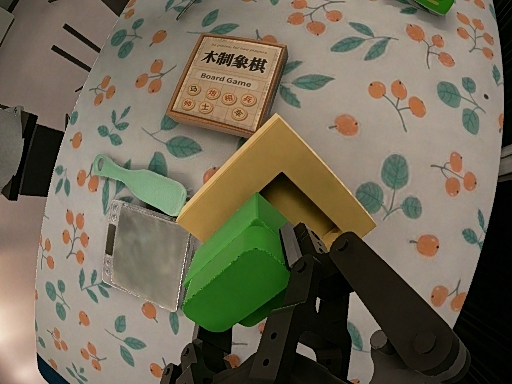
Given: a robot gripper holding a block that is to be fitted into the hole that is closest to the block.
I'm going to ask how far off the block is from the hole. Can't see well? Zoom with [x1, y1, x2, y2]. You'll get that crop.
[90, 70, 370, 350]
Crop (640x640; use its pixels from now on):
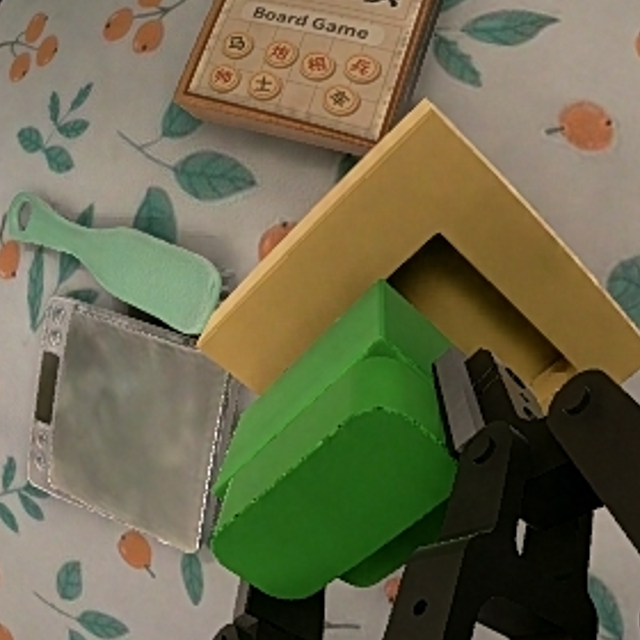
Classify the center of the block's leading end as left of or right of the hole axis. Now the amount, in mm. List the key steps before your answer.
Leading end at (384, 415), hole at (433, 375)
Gap along the axis ≈ 9.5 mm
Pushed straight in, it lands at (384, 397)
Its miss has a component of 50.2 px left
Scale that way ≈ 3.24 px/mm
Offset = 50.2 / 3.24 = 15.5 mm
=> 15.5 mm left
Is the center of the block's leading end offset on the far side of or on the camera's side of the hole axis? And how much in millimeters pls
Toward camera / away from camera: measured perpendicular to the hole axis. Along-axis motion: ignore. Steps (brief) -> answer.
Leading end at (384, 415), hole at (433, 375)
Gap along the axis ≈ 9.5 mm
Pushed straight in, it lands at (384, 397)
Its miss has a component of 19.1 px away from the camera
Scale that way ≈ 2.61 px/mm
Offset = 19.1 / 2.61 = 7.3 mm
=> 7.3 mm to the far side
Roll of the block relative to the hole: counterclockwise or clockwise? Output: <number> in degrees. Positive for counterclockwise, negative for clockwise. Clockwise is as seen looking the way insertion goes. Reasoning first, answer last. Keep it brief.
Across its leading end, its midline runs from (305, 350) to (454, 472)
Matched to the hole, that would run from (306, 349) to (454, 472)
So it's rolled about 1° counterclockwise
=> +1
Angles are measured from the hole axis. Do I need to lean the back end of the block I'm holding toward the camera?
No.
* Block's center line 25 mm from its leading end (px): (385, 465)
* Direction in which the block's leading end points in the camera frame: [0.00, -0.32, 0.95]
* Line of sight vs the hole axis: 35°
